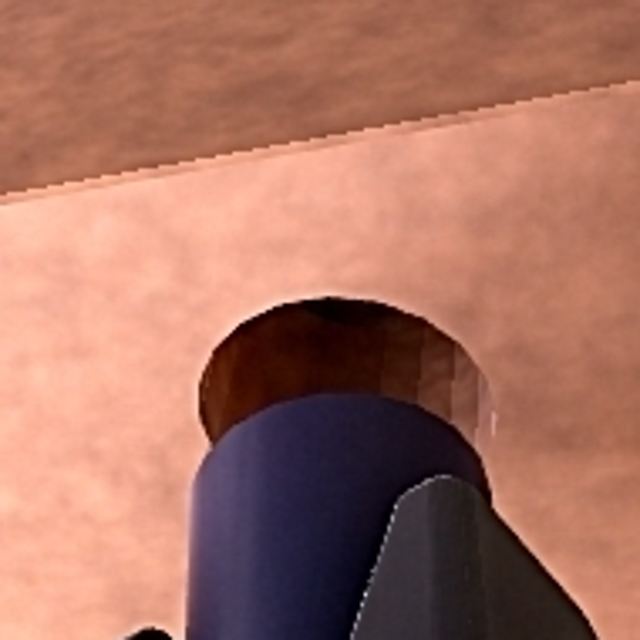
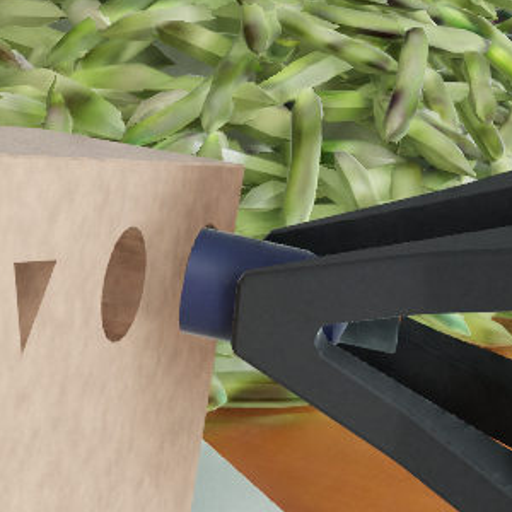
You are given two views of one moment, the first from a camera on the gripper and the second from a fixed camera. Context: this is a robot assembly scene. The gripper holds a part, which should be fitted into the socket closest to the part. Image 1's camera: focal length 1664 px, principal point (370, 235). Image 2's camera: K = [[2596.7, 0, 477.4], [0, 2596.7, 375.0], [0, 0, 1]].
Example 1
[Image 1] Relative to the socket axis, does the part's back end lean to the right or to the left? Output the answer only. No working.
right
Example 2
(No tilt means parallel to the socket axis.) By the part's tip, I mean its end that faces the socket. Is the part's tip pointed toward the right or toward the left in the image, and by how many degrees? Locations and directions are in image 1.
Toward the left, 8°
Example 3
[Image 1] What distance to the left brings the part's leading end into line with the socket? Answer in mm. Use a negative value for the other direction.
0.5
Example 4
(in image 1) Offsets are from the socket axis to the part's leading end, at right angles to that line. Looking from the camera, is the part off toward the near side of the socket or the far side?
Near side
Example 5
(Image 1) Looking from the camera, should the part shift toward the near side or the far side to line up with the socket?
Far side
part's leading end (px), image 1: (340, 506)
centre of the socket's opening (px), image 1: (346, 415)
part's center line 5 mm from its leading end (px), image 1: (343, 567)
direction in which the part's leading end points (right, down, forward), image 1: [-0.06, -0.59, 0.81]
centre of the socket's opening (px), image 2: (124, 284)
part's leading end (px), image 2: (193, 280)
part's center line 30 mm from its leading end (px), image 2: (365, 316)
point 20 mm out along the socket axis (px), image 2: (234, 305)
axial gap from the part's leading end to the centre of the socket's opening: 11.6 mm
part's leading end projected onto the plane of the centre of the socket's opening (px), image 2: (129, 268)
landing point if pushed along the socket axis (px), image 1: (358, 381)
